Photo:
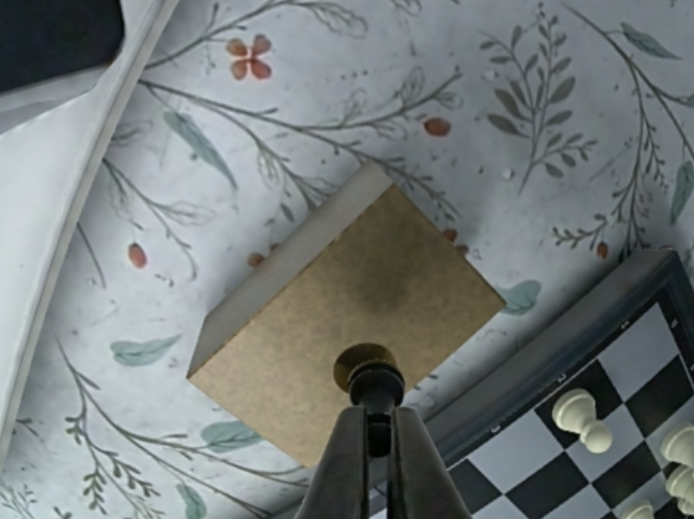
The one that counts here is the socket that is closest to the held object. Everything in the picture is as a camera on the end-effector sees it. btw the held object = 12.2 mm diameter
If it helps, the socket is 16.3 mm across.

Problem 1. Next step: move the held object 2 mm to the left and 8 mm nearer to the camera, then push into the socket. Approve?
No. That move goes the wrong way. Tilt the held object's tail end 7 degrees to the right and 3 degrees further from the camera, pivoting on its leading end. Shift the held object 2 mm to the left and 8 mm further from the camera. Then push it straight in.
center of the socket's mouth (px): (365, 370)
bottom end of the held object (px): (376, 382)
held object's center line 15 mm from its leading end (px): (377, 423)
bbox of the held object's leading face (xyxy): [348, 358, 404, 405]
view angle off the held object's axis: 32 degrees
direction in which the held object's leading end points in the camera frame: [0.04, -0.22, 0.98]
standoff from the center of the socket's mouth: 18 mm
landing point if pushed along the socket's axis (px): (365, 343)
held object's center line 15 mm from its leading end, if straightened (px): (388, 423)
